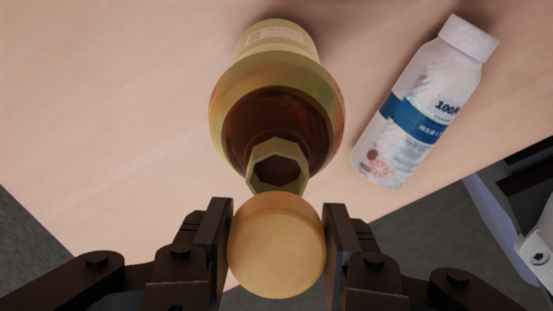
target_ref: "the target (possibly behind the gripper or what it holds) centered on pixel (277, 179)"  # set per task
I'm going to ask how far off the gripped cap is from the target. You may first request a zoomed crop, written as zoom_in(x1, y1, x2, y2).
zoom_in(180, 120, 370, 310)
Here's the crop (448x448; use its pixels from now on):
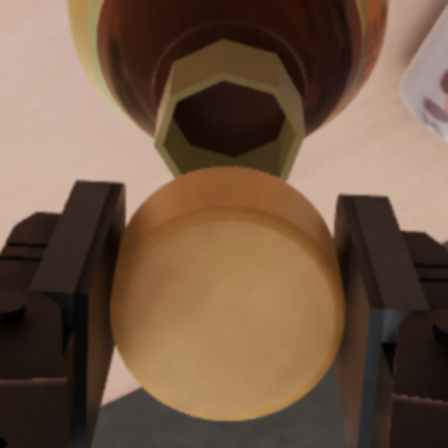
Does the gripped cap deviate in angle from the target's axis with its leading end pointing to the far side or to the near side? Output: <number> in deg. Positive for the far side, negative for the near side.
12
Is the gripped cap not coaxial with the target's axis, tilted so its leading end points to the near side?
no
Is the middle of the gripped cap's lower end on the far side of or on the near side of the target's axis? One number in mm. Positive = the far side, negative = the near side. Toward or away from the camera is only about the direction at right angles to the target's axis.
0.1
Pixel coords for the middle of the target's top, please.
(230, 139)
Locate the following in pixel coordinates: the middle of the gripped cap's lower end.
(227, 266)
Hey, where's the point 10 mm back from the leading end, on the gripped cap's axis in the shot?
(226, 299)
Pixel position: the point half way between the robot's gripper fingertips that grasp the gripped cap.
(228, 270)
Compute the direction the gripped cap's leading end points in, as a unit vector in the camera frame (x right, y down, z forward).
[0.01, -0.27, 0.96]
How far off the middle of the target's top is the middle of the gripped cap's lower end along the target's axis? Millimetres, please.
35.3 mm
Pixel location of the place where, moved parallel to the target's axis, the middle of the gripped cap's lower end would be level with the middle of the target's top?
(228, 140)
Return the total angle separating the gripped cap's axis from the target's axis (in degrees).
12
